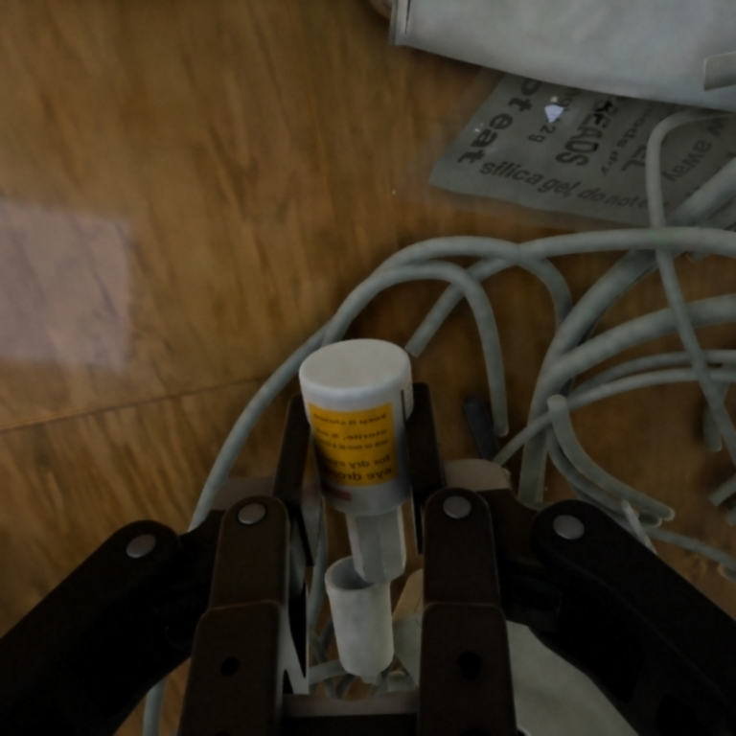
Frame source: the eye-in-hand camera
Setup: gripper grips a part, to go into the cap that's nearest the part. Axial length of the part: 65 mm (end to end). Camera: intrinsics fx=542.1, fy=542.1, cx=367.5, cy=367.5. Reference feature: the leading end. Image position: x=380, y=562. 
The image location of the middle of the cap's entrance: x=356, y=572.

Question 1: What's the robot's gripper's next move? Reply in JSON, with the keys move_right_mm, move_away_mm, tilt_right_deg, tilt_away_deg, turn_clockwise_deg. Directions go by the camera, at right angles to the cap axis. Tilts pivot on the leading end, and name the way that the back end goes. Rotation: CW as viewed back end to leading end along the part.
{"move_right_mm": -7.2, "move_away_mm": 7.9, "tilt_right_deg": 1, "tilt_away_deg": 15, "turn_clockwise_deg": 0}
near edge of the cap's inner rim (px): x=358, y=589
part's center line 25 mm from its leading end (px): x=371, y=495
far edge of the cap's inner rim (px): x=355, y=557
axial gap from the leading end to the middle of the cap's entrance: 7 mm
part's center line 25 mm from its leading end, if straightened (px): x=372, y=481
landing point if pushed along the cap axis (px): x=383, y=585
